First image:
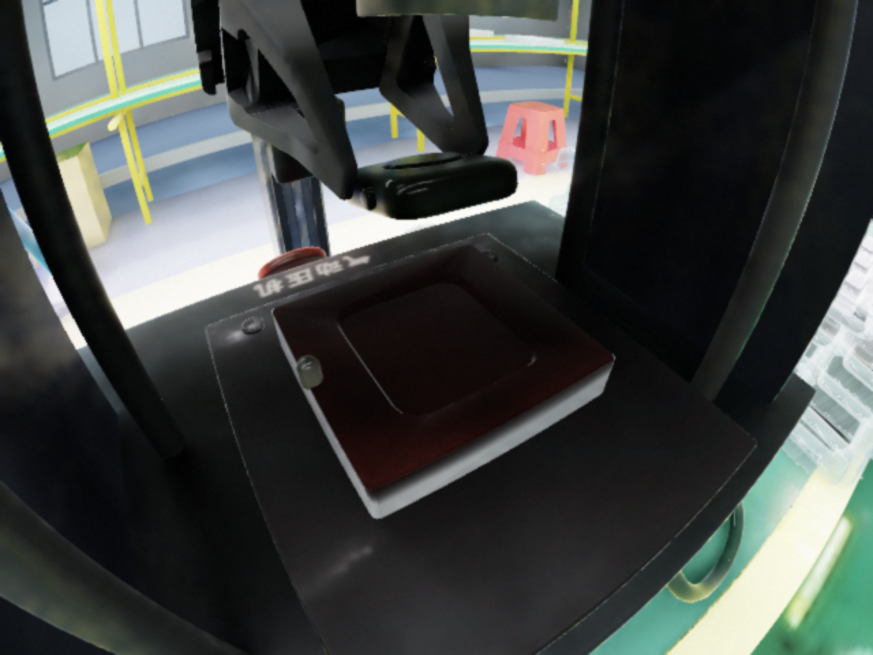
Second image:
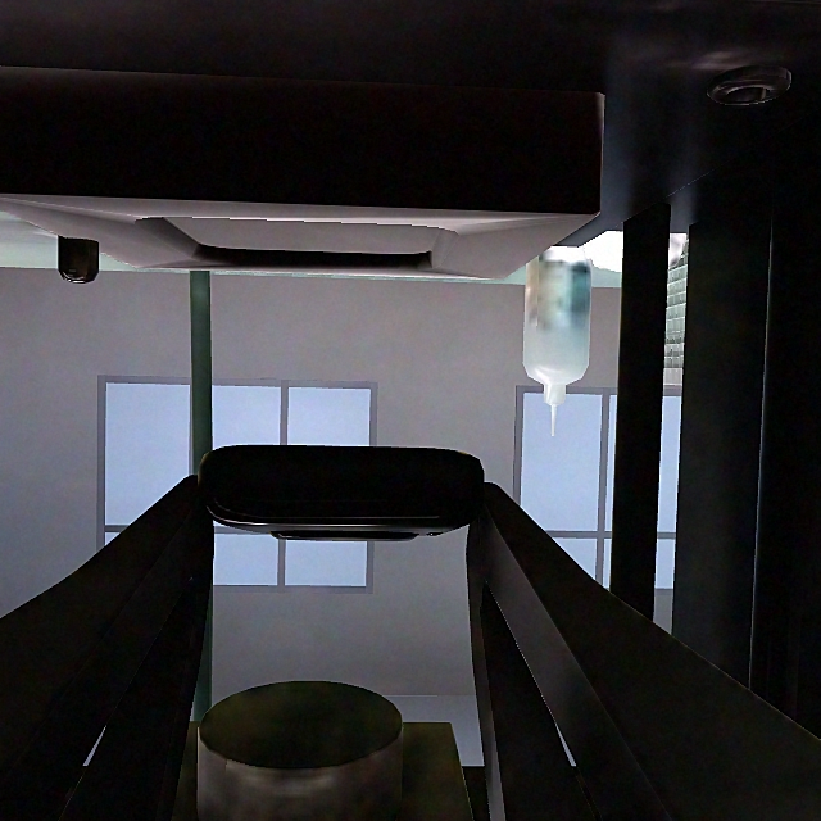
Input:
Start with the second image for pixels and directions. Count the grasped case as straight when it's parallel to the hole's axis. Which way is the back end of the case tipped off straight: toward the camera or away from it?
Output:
The back end is tipped toward the camera.

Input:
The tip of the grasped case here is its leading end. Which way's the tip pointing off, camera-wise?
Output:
Away from the camera.

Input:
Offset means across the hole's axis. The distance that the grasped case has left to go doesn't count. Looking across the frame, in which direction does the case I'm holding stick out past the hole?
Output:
To the right.

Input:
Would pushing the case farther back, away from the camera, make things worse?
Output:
No

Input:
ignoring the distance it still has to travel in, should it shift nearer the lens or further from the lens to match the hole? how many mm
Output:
further from the lens, 16.0 mm
